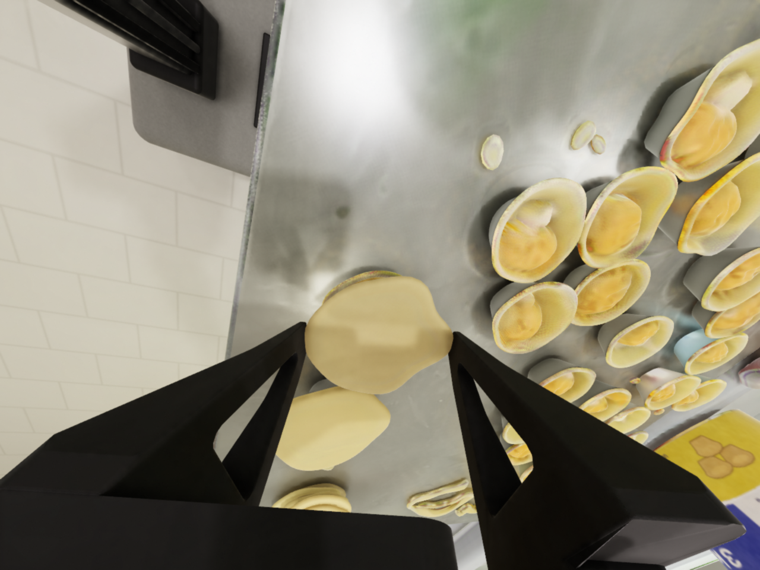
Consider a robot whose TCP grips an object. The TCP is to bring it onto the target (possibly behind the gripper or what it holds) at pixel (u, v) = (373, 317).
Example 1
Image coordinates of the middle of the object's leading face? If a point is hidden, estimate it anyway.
(382, 331)
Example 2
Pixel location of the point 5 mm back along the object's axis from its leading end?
(382, 338)
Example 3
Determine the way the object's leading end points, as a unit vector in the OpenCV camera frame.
[0.03, -0.48, 0.87]
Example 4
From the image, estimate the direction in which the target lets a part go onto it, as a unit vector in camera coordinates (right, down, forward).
[-0.17, -0.48, 0.86]
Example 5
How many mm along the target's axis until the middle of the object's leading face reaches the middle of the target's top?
9 mm
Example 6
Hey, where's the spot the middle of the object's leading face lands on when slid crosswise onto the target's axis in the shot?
(376, 328)
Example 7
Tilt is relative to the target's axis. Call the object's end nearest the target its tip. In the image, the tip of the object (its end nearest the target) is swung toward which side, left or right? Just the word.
right
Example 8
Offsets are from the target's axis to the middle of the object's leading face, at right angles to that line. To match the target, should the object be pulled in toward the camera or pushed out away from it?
Pulled in
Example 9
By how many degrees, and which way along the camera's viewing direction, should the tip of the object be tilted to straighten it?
3° toward the camera
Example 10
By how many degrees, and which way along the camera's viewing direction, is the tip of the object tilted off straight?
3° away from the camera
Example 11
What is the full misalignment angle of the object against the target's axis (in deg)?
12
